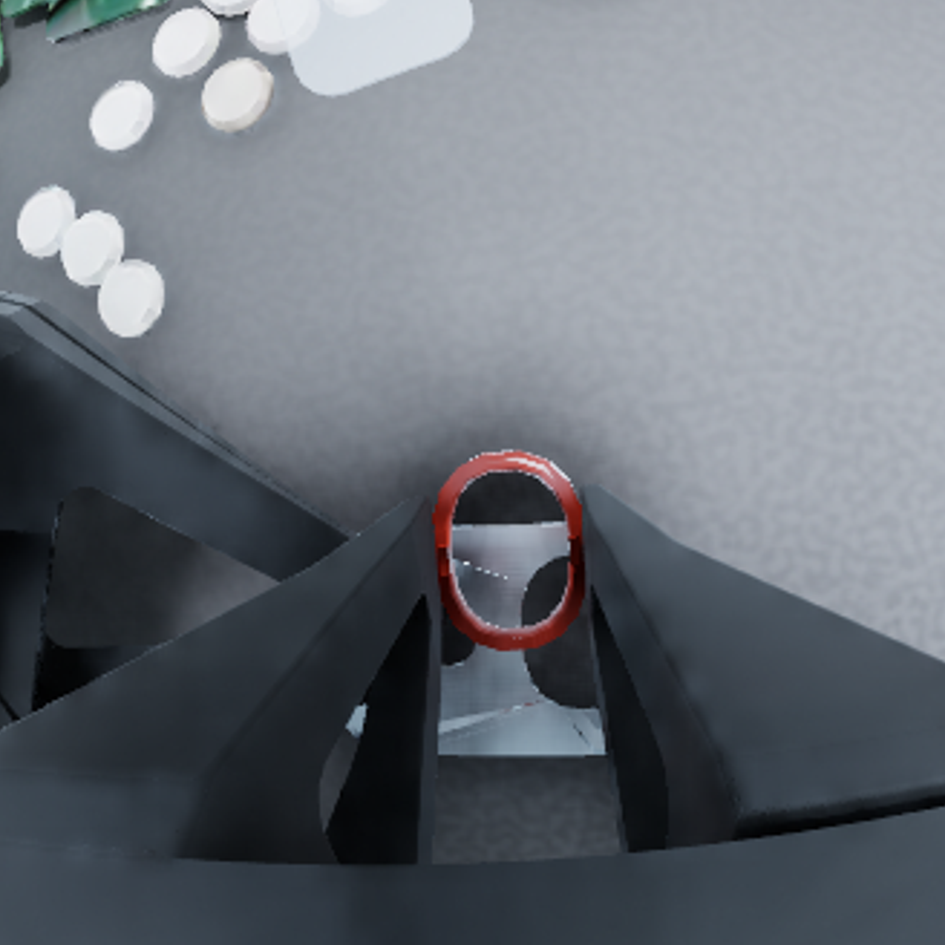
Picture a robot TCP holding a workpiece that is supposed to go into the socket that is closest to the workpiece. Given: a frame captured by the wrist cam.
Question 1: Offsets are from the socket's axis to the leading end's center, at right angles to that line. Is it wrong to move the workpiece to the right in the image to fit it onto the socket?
Yes

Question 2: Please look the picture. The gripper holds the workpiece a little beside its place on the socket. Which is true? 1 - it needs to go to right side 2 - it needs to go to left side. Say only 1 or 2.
2

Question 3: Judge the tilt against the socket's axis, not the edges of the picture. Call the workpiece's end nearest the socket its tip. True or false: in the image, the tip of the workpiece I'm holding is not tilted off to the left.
False

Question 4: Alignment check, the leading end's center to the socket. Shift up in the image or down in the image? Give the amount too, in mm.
Down, 15 mm

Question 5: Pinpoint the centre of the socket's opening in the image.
[495, 645]

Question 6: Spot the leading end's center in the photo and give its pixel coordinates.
[510, 549]

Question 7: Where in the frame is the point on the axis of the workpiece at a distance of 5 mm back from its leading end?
[509, 555]

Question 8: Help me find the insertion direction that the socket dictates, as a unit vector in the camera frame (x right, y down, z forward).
[0.08, -0.09, 0.99]

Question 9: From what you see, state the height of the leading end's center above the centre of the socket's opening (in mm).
3 mm

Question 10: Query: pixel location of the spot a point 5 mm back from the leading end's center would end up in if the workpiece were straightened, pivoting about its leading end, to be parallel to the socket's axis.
[505, 555]

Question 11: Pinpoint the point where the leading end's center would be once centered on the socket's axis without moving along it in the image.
[493, 649]
